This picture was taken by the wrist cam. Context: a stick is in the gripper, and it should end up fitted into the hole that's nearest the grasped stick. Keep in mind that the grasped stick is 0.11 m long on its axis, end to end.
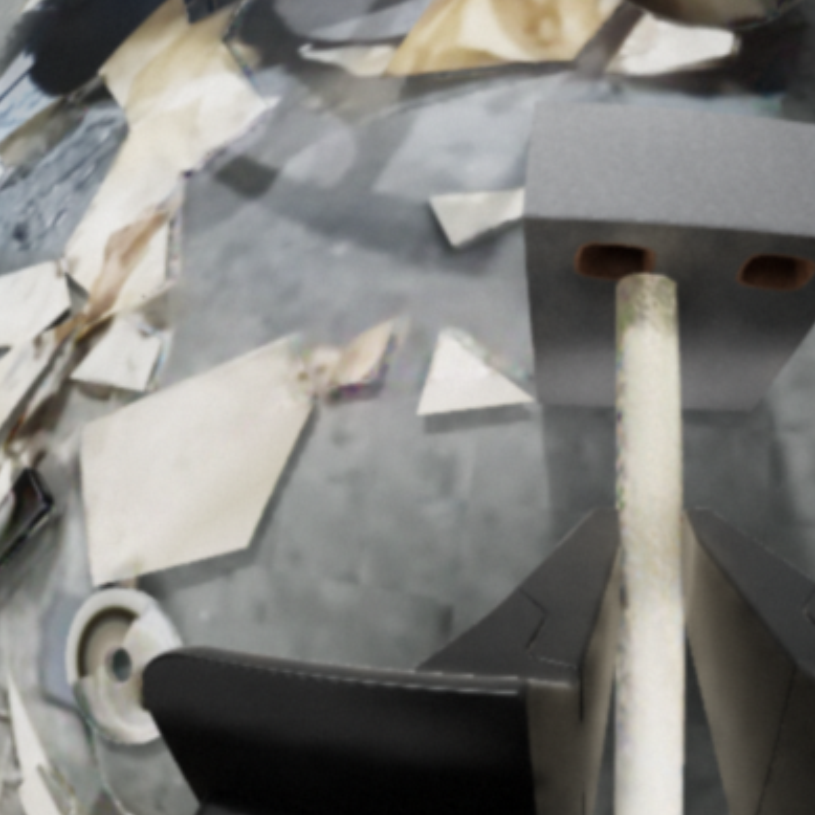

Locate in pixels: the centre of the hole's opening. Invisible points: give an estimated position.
x=614, y=262

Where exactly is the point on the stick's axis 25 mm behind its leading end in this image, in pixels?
x=647, y=408

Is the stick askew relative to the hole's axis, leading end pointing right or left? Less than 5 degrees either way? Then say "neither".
neither

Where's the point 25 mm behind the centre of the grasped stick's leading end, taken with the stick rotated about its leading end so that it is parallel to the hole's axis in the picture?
x=647, y=403

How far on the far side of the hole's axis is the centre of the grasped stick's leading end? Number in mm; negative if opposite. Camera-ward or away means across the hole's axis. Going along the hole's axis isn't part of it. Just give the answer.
1.8

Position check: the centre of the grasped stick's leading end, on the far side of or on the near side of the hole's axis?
far side

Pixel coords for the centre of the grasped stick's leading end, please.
x=645, y=281

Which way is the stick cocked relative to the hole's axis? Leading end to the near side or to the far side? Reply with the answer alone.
near side

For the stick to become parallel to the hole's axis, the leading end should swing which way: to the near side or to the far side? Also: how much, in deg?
6 degrees to the far side
